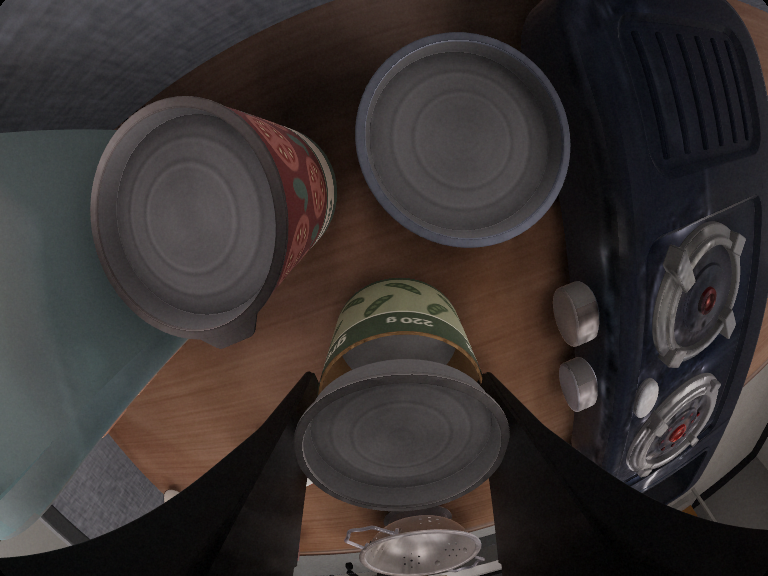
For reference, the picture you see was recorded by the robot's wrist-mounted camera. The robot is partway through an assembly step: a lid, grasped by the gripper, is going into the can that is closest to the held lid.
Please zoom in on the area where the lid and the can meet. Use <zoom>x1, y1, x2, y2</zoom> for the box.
<zoom>250, 200, 550, 500</zoom>
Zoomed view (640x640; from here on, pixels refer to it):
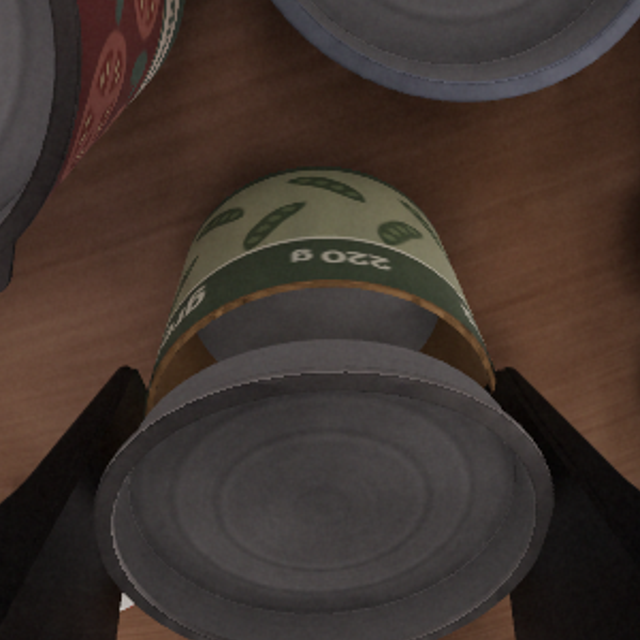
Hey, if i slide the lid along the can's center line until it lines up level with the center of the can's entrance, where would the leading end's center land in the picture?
(318, 414)
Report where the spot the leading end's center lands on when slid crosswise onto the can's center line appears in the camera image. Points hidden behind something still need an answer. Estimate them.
(330, 519)
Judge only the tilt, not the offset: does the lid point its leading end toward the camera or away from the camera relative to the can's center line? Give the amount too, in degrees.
0 degrees
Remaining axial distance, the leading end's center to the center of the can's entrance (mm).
19.8 mm
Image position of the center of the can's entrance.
(324, 436)
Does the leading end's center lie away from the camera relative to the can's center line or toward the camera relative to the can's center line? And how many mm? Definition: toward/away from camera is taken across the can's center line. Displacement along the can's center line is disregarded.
Toward, 5.1 mm
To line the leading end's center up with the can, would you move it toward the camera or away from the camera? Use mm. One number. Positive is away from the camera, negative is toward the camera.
5.1
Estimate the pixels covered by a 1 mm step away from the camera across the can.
4.2
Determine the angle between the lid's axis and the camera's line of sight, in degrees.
47 degrees
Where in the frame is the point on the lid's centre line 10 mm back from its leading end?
(326, 549)
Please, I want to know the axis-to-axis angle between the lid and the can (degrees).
0 degrees
